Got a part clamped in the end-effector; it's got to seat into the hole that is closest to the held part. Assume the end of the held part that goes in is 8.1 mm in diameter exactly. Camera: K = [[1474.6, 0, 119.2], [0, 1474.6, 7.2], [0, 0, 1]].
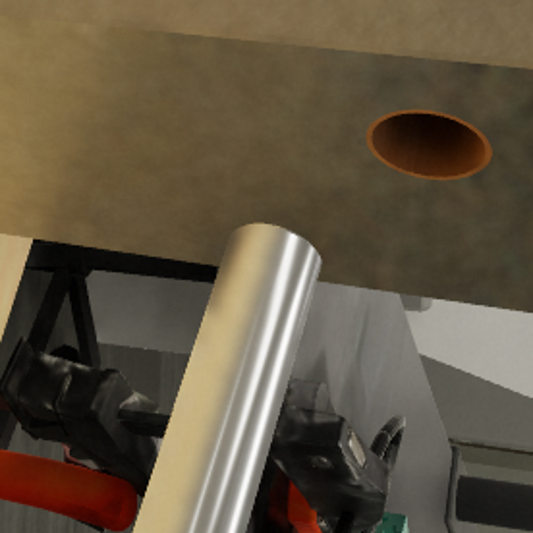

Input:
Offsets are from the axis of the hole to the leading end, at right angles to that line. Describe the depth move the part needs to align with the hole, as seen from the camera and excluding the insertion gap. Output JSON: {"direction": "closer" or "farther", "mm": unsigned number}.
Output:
{"direction": "farther", "mm": 2.3}

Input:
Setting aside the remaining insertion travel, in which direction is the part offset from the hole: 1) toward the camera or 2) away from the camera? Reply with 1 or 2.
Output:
1

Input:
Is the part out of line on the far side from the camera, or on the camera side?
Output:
On the camera side, 2.3 mm.

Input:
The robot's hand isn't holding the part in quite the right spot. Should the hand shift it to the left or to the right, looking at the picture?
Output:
It should shift it to the right.

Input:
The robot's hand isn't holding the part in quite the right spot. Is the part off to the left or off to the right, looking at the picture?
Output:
It's off to the left.

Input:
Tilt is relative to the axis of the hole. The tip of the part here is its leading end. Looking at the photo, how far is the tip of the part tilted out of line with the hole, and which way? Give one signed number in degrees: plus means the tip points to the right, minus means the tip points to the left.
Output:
3.6°

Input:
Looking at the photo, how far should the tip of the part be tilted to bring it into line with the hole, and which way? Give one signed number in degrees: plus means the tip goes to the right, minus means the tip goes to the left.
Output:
-3.6°
